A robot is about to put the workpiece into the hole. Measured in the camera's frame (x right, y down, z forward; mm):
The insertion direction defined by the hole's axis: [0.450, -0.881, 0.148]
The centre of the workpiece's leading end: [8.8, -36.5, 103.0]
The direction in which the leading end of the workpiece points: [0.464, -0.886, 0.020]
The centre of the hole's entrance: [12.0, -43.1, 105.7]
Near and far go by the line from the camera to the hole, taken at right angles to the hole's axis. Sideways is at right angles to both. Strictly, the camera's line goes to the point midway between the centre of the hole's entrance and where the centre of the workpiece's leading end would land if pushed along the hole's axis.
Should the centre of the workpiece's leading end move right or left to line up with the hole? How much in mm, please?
0.1 mm left

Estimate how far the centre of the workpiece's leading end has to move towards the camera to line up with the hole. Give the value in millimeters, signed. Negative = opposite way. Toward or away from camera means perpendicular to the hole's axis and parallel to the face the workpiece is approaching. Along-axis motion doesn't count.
-1.6

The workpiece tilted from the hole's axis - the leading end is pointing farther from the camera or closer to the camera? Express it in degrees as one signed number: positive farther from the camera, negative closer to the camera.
-7.4
